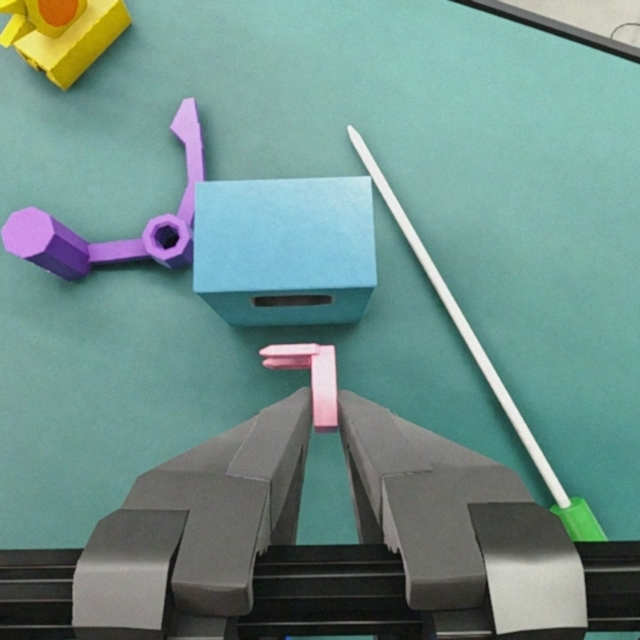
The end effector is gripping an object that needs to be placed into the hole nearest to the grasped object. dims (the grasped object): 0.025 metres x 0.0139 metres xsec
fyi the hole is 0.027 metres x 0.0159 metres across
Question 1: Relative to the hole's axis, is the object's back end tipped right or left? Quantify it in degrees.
0°
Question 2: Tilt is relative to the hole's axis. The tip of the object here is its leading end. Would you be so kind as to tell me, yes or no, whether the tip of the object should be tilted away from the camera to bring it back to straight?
No
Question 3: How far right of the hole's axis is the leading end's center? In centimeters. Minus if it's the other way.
+0.15
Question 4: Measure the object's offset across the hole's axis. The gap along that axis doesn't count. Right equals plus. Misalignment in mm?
1.5 mm
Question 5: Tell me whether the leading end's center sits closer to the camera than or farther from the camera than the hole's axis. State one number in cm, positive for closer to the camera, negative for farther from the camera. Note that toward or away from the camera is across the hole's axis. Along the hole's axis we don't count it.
-0.69
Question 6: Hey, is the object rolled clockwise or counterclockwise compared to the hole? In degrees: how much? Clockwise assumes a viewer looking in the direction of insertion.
0°
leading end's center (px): (297, 352)
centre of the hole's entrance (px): (292, 301)
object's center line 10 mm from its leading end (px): (298, 379)
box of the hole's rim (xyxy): [250, 294, 332, 306]
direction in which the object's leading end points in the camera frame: [-0.04, -0.89, 0.45]
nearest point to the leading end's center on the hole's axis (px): (293, 350)
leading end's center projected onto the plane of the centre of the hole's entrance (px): (296, 305)
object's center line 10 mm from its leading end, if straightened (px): (298, 381)
